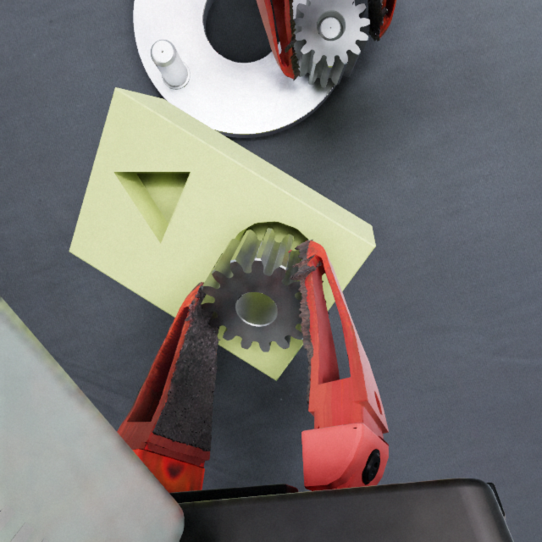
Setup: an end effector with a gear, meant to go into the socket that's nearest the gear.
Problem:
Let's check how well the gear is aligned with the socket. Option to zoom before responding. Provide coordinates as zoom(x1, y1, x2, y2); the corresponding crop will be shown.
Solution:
zoom(200, 210, 360, 370)
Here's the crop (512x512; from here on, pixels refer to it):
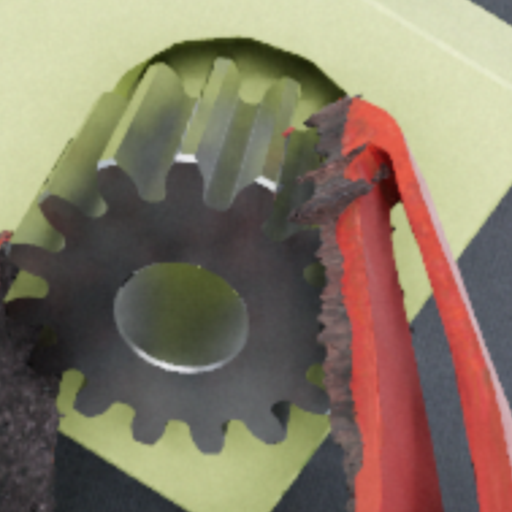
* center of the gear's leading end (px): (217, 202)
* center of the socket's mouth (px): (231, 190)
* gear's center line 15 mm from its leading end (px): (197, 267)
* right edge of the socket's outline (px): (388, 203)
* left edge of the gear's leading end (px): (64, 195)
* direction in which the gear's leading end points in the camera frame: [0.16, -0.52, 0.84]
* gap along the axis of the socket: 7 mm
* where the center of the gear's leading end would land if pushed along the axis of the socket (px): (229, 186)
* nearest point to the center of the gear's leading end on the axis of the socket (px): (220, 206)
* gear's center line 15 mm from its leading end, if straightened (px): (188, 245)
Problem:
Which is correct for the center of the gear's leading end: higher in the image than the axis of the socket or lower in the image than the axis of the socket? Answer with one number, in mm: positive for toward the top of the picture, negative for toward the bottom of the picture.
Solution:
1
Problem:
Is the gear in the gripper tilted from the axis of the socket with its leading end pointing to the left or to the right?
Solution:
left
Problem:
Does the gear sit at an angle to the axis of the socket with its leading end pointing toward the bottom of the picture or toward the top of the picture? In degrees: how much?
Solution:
11° up
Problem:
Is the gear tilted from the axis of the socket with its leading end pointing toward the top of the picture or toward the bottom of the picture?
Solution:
up
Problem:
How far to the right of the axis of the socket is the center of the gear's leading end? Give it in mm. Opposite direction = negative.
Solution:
0
